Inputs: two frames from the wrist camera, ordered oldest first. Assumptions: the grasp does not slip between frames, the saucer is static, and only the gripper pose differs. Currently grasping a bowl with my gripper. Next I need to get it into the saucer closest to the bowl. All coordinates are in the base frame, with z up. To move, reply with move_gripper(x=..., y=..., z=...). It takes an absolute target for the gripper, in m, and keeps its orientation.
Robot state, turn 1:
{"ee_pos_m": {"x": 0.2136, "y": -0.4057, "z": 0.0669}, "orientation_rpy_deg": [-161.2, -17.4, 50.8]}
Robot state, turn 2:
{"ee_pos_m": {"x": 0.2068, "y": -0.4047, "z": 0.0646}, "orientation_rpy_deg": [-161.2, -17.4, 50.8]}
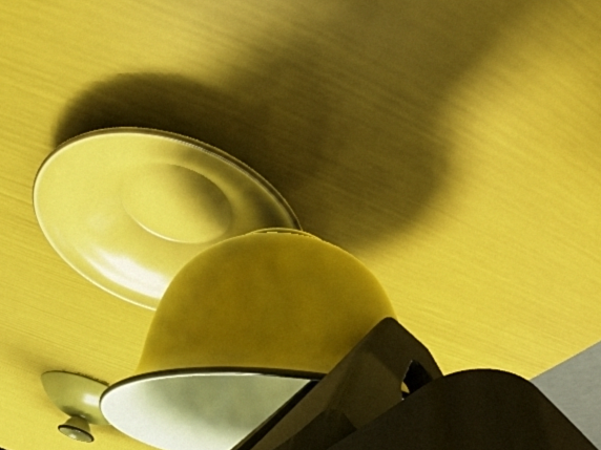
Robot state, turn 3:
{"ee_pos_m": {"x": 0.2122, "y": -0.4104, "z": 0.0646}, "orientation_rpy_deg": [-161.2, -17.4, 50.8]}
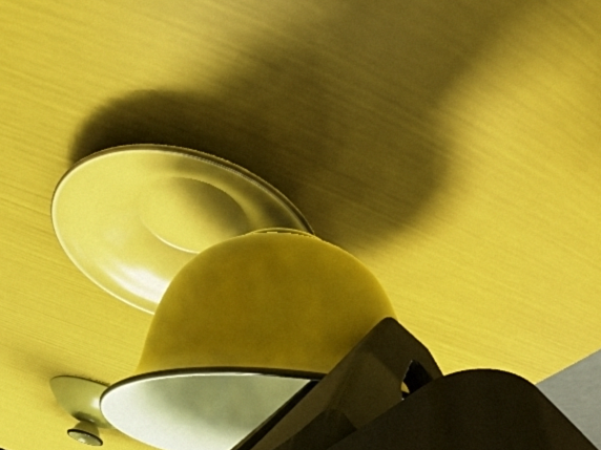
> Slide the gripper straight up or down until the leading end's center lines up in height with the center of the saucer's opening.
move_gripper(x=0.2122, y=-0.4104, z=0.0605)
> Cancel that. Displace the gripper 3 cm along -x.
move_gripper(x=0.1822, y=-0.4104, z=0.0646)
